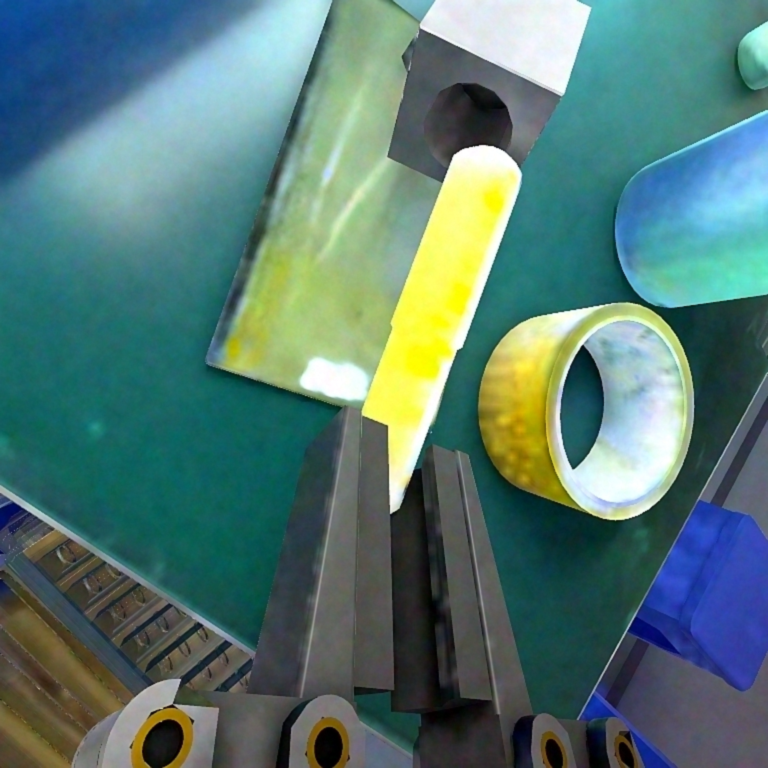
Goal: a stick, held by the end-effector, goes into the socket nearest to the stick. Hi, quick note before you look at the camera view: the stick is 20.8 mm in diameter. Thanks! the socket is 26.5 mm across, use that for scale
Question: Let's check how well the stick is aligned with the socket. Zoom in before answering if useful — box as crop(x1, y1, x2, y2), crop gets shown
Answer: crop(290, 0, 690, 400)
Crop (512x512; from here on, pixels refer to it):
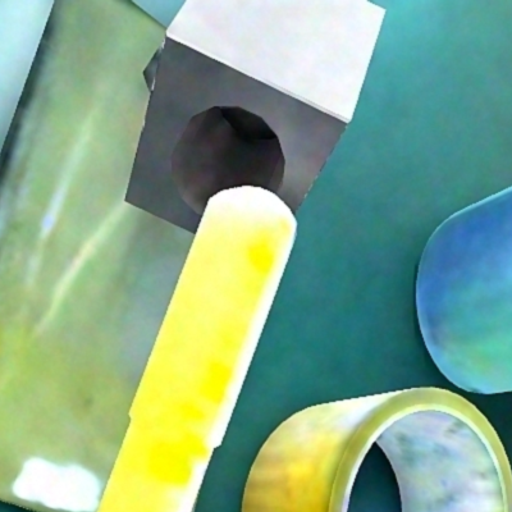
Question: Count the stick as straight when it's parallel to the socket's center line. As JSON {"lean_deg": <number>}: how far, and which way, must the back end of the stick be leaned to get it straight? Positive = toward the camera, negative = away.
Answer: {"lean_deg": 22}
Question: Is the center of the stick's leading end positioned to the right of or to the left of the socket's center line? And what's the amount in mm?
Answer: Right, 9.7 mm
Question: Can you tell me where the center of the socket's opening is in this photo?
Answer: (225, 169)
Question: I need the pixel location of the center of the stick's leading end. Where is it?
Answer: (254, 209)
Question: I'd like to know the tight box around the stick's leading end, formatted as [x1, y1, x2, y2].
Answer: [217, 180, 294, 235]
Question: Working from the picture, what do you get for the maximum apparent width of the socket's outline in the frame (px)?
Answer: 119 px
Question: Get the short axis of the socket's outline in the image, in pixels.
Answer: 112 px
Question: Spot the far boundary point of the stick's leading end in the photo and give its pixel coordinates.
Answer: (243, 230)
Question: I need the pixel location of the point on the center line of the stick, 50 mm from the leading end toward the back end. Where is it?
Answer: (178, 416)
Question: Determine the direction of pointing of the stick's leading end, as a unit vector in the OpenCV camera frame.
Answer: [0.35, -0.94, 0.06]
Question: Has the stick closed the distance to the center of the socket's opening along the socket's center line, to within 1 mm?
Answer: No
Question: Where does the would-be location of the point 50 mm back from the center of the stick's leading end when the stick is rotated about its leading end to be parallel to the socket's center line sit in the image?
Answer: (188, 375)
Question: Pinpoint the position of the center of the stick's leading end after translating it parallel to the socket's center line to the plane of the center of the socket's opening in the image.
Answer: (264, 185)
